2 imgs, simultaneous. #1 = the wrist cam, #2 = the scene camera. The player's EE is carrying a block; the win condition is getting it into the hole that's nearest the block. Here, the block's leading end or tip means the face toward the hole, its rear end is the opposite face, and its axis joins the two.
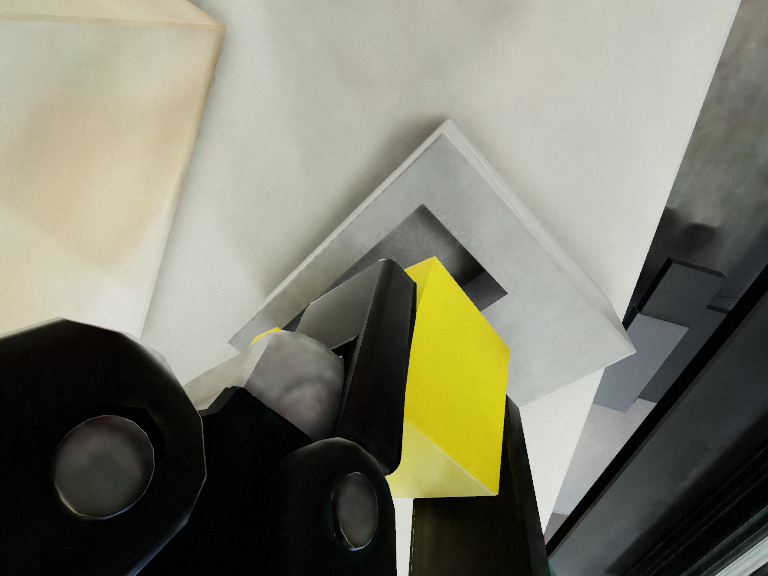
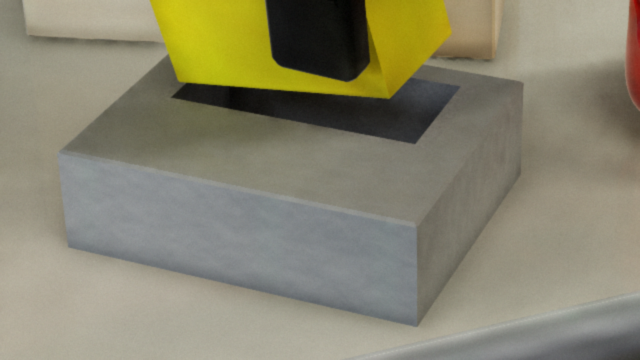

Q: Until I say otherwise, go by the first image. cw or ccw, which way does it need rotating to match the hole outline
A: ccw
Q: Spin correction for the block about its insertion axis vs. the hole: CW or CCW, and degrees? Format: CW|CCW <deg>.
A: CCW 9
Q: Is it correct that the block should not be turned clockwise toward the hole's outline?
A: Yes
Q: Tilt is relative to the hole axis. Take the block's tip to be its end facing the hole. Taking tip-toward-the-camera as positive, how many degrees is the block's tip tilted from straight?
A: 14 degrees
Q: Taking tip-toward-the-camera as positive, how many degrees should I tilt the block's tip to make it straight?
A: -14 degrees
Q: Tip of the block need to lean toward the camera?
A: No
